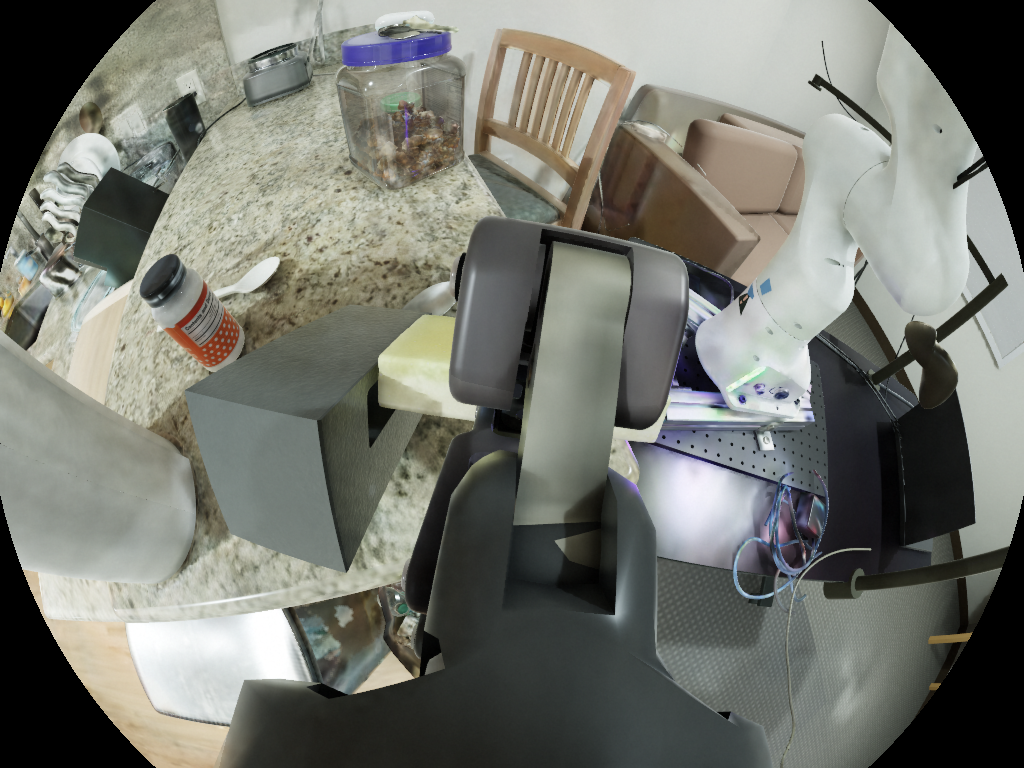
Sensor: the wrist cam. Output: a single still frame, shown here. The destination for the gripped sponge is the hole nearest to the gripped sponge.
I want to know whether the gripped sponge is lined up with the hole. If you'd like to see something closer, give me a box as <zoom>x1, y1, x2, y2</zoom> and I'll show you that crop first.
<zoom>220, 240, 520, 540</zoom>
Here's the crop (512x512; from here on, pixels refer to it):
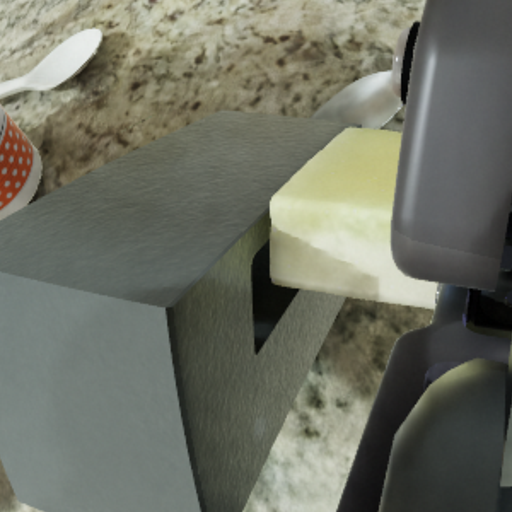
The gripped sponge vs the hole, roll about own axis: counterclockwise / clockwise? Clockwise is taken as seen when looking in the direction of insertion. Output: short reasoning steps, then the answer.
Across its leading end, its midline runs from (308, 228) to (310, 154)
Matched to the hole, that would run from (308, 229) to (311, 154)
So it's rolled about 2° counterclockwise
Answer: Counterclockwise
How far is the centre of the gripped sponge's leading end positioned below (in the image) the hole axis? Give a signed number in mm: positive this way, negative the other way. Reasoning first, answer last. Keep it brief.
Leading end at (309, 192), hole at (299, 248)
Gap along the axis ≈ 1.1 mm
Pushed straight in, it lands at (305, 191)
Its miss has a component of 56.7 px toward the top of the picture
Scale that way ≈ 3.65 px/mm
Offset = 56.7 / 3.65 = 15.5 mm
Answer: -15.5
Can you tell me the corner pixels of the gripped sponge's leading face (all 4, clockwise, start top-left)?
(264, 196), (343, 125), (339, 189), (266, 284)
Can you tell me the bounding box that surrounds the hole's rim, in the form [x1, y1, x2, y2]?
[250, 168, 335, 357]
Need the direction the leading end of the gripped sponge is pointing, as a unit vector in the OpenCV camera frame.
[-0.99, -0.14, -0.04]
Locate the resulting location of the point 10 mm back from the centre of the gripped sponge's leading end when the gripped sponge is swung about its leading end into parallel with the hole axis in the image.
(344, 197)
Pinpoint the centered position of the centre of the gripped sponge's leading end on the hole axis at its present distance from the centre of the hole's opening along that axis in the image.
(303, 248)
